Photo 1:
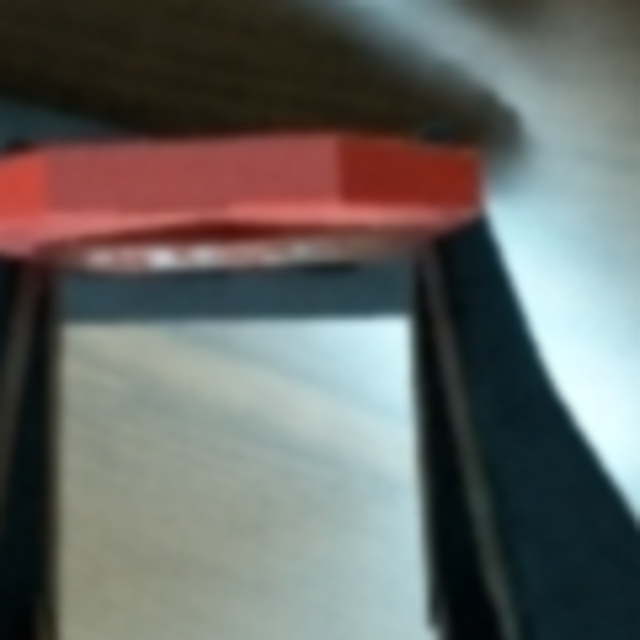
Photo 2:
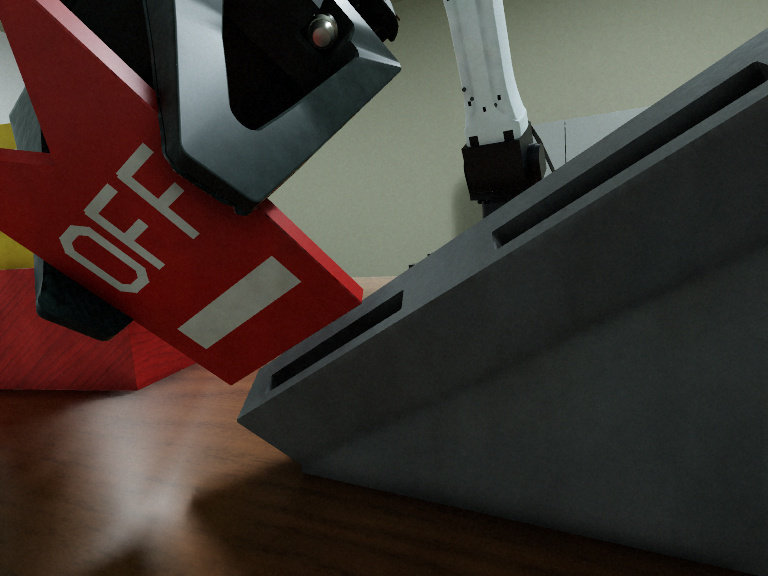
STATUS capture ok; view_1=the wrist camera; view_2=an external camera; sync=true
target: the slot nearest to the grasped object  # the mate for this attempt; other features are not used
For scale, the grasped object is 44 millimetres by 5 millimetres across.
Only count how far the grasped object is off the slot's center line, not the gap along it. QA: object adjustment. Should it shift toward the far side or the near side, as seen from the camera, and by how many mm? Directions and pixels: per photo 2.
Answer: Near side, 3.2 mm
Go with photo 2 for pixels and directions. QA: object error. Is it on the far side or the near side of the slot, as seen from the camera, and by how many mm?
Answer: Far side, 3.2 mm
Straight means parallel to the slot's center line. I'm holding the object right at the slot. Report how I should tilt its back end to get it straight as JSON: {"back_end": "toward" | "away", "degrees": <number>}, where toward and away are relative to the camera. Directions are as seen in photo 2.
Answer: {"back_end": "away", "degrees": 4}
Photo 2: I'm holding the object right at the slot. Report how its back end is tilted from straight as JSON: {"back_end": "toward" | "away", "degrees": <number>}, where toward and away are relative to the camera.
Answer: {"back_end": "toward", "degrees": 4}
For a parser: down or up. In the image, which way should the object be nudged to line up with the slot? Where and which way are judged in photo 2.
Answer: up
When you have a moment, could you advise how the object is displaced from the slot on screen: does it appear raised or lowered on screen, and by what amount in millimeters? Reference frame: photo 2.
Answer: Lowered, 4.3 mm
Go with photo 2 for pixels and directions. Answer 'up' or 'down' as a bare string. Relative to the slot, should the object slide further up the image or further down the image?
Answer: up
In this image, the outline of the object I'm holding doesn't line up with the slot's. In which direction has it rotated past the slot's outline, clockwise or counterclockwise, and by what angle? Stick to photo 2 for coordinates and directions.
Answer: Counterclockwise, 2°.
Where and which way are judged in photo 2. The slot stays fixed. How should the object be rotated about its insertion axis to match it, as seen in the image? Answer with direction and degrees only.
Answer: clockwise 2 degrees
